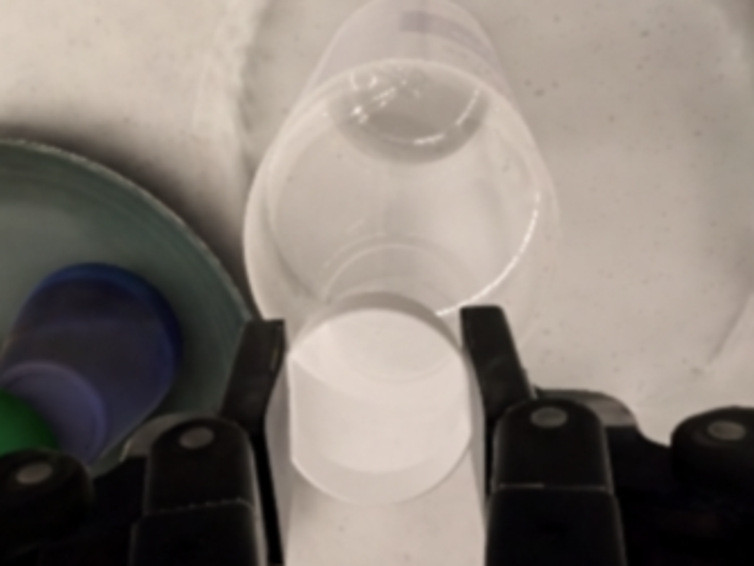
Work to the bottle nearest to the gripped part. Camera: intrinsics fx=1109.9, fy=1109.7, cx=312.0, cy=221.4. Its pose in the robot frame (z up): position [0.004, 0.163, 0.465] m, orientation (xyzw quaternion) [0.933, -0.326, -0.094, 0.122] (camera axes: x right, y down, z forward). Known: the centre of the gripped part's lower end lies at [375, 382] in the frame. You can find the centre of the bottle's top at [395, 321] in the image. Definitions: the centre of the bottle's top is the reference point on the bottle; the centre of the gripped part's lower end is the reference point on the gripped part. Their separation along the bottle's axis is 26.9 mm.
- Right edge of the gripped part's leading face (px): [467, 390]
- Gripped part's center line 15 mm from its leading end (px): [375, 404]
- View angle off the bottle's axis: 22.0°
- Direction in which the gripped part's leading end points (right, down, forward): [0.06, -0.07, 1.00]
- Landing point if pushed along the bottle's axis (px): [381, 320]
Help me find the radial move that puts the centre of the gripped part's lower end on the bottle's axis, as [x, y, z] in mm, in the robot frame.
[1.9, -1.7, 0.0]
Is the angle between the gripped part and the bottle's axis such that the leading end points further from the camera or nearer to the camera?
Further
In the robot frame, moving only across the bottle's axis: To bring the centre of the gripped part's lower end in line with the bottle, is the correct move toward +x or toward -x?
+x
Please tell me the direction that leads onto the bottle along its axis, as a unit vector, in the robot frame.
[0.00, 0.00, -1.00]
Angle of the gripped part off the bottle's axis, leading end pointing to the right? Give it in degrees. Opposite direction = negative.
-1.2
